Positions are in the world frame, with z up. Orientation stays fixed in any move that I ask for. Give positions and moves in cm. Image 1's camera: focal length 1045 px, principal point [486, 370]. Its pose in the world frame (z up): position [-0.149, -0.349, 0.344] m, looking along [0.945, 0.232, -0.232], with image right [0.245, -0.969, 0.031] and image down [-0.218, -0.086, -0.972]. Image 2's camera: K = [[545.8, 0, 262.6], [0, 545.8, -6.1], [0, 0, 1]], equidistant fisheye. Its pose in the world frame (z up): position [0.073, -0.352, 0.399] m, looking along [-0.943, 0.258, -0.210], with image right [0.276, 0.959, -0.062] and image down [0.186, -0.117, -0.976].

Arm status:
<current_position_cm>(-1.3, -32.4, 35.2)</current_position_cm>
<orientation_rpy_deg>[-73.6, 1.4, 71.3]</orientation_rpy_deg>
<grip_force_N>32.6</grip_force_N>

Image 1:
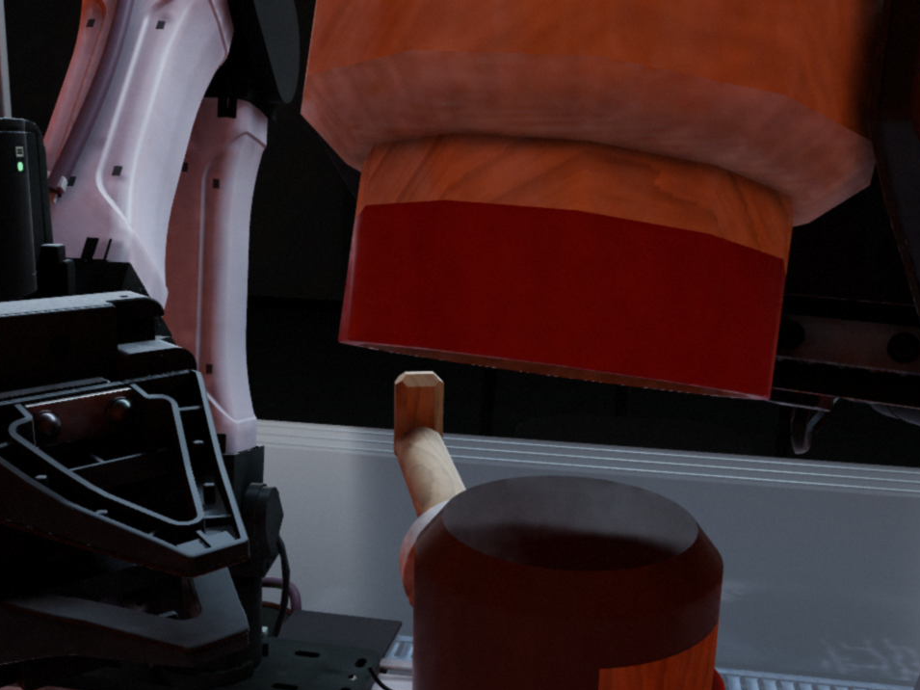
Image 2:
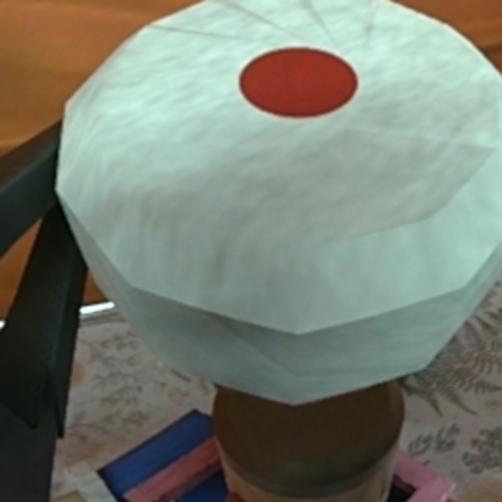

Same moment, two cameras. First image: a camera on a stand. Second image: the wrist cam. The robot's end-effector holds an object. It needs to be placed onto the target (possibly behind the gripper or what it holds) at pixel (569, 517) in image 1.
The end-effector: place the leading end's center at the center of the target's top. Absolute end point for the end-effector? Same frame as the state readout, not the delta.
(-0.1, -32.5, 32.7)
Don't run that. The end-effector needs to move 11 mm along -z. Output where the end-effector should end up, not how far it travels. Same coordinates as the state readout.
(-1.3, -32.4, 34.1)
